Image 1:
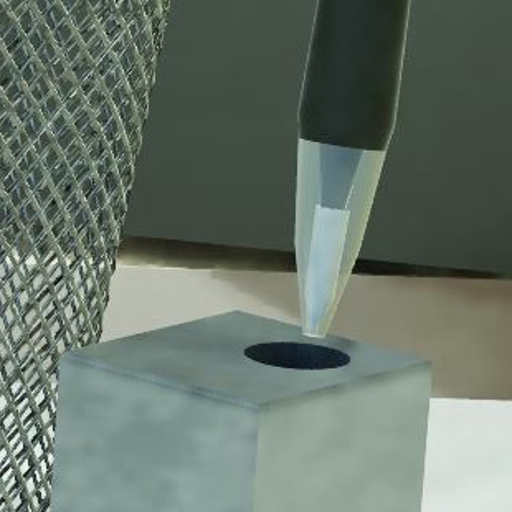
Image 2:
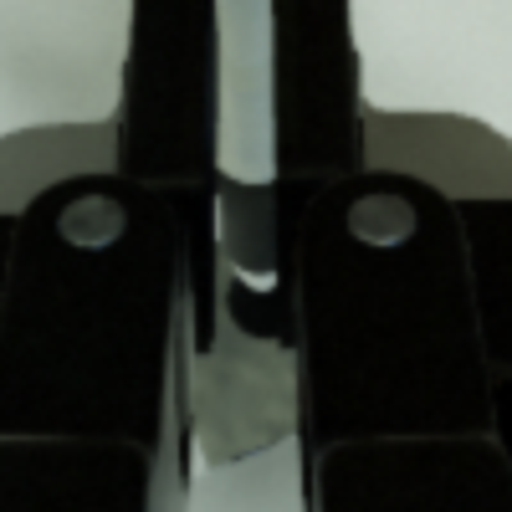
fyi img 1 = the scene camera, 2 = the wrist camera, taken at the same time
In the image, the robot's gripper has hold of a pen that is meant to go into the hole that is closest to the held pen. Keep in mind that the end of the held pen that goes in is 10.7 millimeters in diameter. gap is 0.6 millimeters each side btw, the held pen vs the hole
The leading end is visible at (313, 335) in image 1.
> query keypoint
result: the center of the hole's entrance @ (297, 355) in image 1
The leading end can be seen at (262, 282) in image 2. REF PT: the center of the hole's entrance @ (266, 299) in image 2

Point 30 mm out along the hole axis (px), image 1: (316, 90)
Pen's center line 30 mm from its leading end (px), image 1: (354, 67)
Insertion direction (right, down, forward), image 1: [-0.07, 0.98, 0.20]
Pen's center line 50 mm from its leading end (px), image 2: (256, 174)
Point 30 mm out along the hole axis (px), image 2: (285, 274)
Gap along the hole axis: 2.0 mm
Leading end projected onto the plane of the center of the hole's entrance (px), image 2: (261, 284)
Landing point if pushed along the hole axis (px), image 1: (312, 353)
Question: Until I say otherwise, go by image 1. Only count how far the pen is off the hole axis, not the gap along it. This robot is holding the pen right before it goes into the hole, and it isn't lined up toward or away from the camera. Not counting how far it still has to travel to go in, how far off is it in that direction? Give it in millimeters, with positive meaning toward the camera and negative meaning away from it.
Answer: -1.8 mm
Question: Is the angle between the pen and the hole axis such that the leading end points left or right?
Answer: Left
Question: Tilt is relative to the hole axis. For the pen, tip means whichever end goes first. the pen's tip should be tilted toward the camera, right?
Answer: no
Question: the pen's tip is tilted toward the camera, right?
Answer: yes
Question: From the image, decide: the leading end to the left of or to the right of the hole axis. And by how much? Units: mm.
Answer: Right, 1.6 mm
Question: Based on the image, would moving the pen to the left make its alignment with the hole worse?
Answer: No
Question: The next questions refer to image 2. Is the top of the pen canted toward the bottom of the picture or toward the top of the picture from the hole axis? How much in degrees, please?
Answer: Up, 8.5°
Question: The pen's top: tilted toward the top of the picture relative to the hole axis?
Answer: Yes
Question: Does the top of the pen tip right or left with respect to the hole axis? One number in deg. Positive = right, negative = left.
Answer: -5.6
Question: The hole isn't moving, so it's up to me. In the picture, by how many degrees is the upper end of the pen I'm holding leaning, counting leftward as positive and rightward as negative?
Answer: 5.6°
